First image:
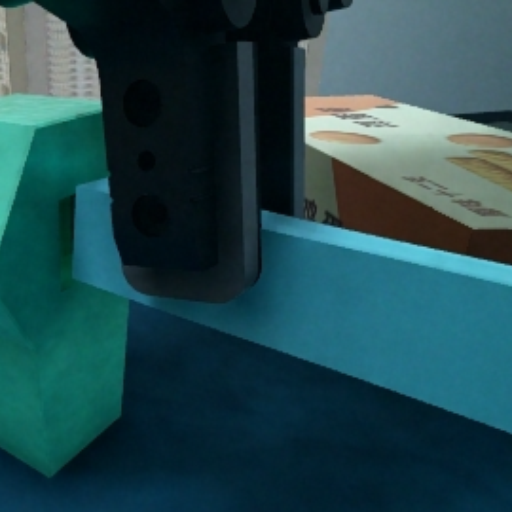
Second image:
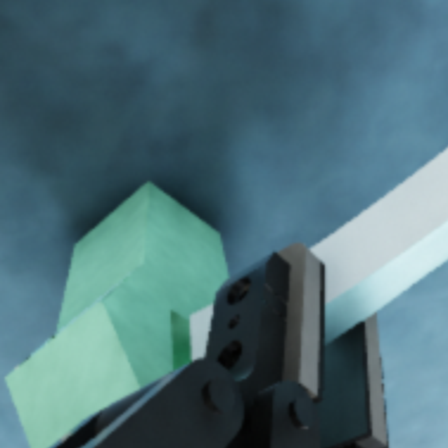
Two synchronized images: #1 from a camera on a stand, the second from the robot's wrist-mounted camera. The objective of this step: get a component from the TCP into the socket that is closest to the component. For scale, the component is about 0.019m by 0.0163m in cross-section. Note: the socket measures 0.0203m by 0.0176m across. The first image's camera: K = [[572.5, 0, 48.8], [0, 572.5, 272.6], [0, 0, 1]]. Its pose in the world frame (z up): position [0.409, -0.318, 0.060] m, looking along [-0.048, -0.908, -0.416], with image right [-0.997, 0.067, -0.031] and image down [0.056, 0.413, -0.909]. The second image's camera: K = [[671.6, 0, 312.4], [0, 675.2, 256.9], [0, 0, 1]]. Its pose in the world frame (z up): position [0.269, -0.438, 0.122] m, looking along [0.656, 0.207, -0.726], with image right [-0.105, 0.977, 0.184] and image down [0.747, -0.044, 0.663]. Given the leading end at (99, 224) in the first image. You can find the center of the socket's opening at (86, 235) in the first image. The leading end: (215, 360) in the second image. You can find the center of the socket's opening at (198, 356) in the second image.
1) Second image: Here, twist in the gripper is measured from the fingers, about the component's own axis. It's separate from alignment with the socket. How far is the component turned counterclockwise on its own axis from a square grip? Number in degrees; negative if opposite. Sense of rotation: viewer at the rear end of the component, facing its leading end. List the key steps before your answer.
Across its leading end, its midline runs from (191, 344) to (239, 376)
Square in the fingers, that would run from (191, 343) to (239, 377)
So it's rolled about 2° counterclockwise
=> +2
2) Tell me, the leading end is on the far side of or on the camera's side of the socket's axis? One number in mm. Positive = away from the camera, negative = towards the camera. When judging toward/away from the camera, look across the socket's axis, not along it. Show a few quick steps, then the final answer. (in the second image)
The second image: leading end at (215, 360), socket at (198, 356)
The first image: leading end at (99, 224), socket at (86, 235)
Let g be the gap along the axis, d the offset away from the second image's camera, and s the offset downward in the second image
s ≈ 3.2 mm
In the second image it looks 2.6 mm out along the axis: 0.86 g + 0.52 d - 0.01 s = 2.6
In the first image it looks -2.8 mm across the axis (down is positive): 0.96 d - 0.28 s = -2.8
Solving: g = 4.3 mm, d = -2.0 mm
=> -2.0
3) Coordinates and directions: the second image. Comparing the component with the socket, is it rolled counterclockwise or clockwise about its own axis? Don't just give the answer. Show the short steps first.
Across its leading end, its midline runs from (191, 344) to (239, 376)
Matched to the socket, that would run from (191, 346) to (239, 374)
So it's rolled about 4° clockwise
=> Clockwise
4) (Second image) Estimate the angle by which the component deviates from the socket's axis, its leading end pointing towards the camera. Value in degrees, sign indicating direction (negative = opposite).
+2
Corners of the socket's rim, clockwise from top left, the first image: (58, 200), (111, 179), (110, 264), (61, 292)
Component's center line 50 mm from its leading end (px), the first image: (360, 299)
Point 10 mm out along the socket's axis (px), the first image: (125, 245)
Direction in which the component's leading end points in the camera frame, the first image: [-0.74, -0.28, 0.61]
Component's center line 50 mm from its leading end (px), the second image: (386, 237)
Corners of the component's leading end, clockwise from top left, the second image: (190, 315), (236, 347), (242, 407), (192, 375)
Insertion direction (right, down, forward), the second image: [-0.77, 0.56, 0.32]
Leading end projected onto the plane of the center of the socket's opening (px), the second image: (203, 369)
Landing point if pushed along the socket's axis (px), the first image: (83, 220)
